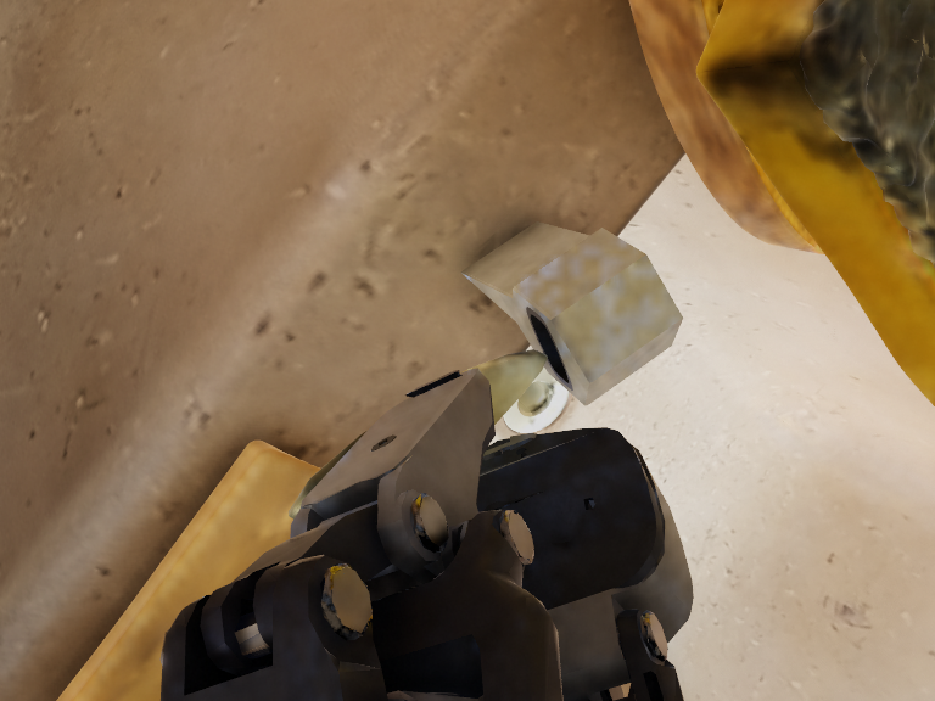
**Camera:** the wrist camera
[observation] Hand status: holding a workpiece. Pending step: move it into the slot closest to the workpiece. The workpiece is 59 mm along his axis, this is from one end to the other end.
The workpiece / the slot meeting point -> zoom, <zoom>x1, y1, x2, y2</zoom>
<zoom>480, 280, 610, 410</zoom>
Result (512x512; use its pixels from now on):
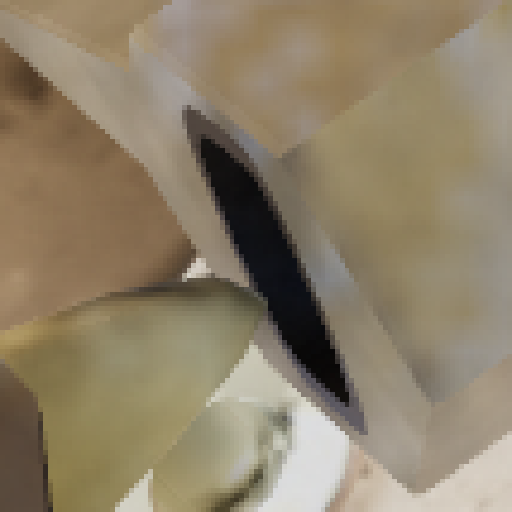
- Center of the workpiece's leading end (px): [259, 289]
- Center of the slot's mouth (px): [273, 269]
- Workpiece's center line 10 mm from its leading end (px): [100, 397]
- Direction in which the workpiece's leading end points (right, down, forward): [0.82, -0.55, 0.15]
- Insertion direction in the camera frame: [0.82, -0.55, 0.16]
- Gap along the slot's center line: 2 mm
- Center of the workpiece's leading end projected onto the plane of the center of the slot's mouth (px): [287, 270]
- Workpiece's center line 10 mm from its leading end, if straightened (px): [101, 398]
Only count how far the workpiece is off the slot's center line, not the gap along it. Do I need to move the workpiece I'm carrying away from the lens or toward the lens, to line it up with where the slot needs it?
I need to move it away from the lens.
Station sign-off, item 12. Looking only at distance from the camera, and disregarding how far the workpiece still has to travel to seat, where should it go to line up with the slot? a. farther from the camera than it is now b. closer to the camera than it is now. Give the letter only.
a
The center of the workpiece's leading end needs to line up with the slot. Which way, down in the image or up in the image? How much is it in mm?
0 mm
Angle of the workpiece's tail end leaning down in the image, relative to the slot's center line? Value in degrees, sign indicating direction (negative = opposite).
-1
